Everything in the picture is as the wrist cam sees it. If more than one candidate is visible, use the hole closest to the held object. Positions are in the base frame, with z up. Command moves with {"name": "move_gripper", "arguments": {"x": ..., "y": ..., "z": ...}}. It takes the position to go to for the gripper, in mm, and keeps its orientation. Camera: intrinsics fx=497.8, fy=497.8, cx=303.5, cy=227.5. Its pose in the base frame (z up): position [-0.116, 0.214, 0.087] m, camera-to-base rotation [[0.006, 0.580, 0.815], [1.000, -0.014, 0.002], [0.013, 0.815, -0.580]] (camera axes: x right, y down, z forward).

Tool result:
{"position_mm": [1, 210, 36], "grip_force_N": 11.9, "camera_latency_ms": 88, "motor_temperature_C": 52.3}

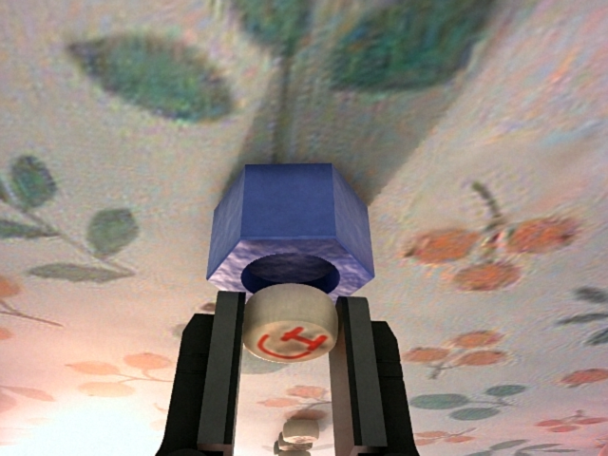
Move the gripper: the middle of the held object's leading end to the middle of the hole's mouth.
{"name": "move_gripper", "arguments": {"x": -3, "y": 210, "z": 30}}
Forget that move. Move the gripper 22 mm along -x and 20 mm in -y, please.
{"name": "move_gripper", "arguments": {"x": -21, "y": 190, "z": 36}}
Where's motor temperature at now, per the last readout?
52.3 C
